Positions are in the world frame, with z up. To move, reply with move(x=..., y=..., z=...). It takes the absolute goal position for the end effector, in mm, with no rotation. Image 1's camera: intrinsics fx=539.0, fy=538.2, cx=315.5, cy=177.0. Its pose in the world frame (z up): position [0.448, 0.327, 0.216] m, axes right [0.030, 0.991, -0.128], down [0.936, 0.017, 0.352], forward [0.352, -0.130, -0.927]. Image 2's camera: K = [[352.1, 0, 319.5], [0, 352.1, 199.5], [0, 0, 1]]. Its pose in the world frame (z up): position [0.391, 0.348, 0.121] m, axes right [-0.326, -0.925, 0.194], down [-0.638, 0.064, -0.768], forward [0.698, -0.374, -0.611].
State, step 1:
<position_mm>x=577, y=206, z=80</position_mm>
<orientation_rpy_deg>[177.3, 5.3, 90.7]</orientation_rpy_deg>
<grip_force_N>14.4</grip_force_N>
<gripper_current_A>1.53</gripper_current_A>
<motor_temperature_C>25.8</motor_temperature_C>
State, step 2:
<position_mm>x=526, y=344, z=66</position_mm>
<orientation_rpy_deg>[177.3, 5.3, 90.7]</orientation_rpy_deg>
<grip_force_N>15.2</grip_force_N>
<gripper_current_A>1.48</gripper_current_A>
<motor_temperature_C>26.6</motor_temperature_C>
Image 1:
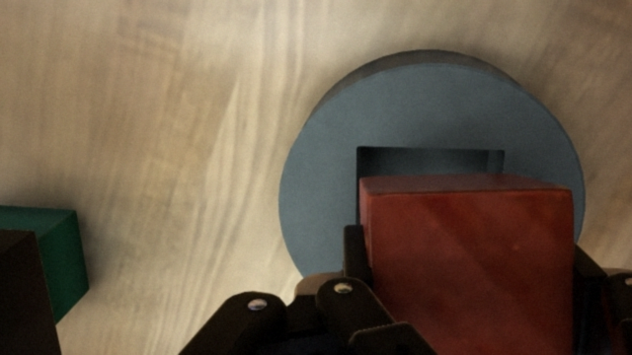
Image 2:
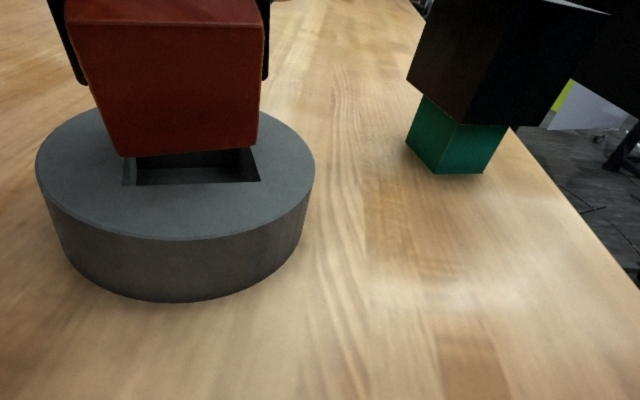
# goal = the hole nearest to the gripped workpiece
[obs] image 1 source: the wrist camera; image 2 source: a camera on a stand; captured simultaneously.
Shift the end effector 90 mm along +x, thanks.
move(x=616, y=344, z=66)

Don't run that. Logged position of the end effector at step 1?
x=577, y=206, z=80

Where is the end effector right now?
x=526, y=344, z=66

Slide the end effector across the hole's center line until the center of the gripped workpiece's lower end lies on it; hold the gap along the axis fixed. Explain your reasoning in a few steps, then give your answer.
Now at x=526, y=344, z=66
Move by x=-5, y=-2, z=0
x: 526 - 5 = 521
y: 344 - 2 = 342
z: 66 + 0 = 66
=> move(x=521, y=342, z=66)

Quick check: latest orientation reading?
[177.3, 5.3, 90.7]
